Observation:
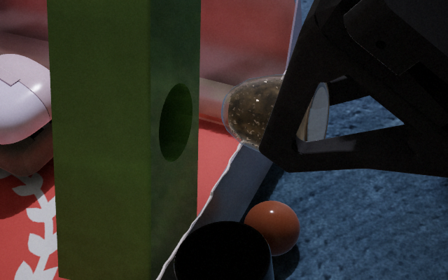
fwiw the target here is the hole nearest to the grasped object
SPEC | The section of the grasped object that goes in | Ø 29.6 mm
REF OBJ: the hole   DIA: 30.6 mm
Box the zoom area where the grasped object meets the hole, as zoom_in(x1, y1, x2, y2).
zoom_in(160, 0, 430, 270)
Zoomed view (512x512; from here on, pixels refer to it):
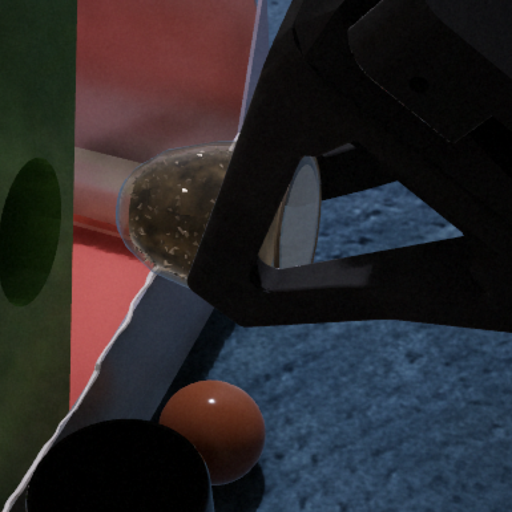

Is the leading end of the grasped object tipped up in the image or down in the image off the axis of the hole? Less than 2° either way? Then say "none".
none

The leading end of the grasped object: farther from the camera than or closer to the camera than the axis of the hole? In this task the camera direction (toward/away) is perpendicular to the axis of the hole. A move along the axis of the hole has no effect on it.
closer

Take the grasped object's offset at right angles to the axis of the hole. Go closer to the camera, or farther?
Farther.

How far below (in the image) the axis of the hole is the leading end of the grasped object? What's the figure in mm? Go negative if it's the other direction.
-7.8
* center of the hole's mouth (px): [30, 232]
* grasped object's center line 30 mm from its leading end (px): [276, 225]
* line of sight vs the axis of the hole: 66°
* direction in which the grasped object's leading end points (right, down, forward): [-0.93, -0.13, 0.35]
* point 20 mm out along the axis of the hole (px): [122, 246]
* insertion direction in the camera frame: [-0.93, -0.14, 0.34]
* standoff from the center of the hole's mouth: 22.7 mm
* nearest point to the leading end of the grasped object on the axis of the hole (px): [134, 248]
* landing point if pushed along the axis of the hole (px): [20, 191]
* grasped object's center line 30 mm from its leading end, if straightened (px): [276, 227]
